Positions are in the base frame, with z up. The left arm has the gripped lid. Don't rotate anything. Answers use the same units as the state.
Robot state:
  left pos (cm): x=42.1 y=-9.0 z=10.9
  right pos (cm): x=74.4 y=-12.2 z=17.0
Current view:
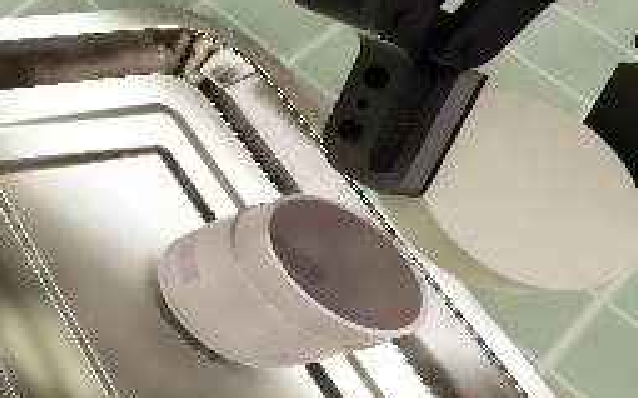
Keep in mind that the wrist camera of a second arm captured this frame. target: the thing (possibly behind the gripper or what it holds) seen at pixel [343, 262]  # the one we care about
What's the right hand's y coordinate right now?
-12.2 cm
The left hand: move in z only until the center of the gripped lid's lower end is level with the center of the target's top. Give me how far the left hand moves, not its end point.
x=0.0 y=0.0 z=-3.9
